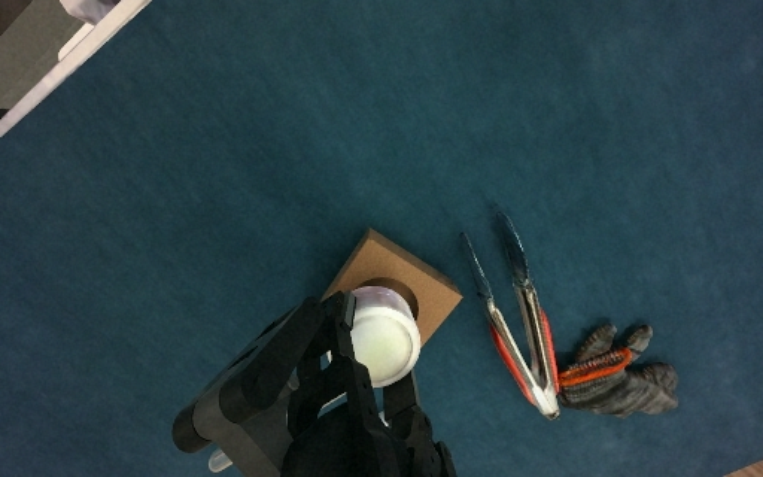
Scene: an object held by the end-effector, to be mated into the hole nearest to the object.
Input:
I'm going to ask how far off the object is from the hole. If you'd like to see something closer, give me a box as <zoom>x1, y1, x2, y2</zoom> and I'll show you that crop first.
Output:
<zoom>290, 240, 460, 410</zoom>
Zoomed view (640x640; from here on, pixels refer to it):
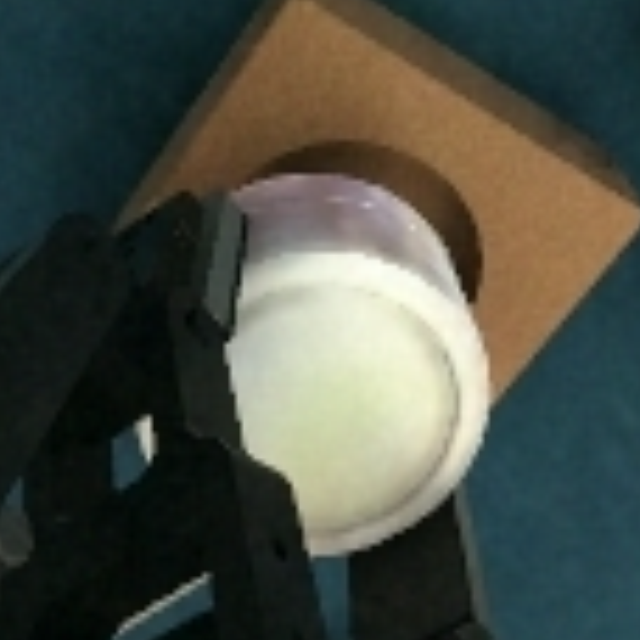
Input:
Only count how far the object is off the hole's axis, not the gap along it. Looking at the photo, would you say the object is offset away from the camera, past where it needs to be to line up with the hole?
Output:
No
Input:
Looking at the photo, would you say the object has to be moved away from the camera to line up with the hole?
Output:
Yes
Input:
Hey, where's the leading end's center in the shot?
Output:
(306, 310)
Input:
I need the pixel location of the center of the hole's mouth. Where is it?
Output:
(344, 268)
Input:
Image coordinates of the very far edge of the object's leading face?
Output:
(310, 440)
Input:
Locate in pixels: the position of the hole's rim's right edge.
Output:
(482, 264)
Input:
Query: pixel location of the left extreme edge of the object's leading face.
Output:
(154, 320)
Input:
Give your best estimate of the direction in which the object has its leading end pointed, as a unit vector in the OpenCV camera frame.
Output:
[-0.09, -0.23, 0.97]
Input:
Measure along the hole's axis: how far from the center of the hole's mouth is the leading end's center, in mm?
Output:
20.0 mm
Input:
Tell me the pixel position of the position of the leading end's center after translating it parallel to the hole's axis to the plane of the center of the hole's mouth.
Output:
(307, 256)
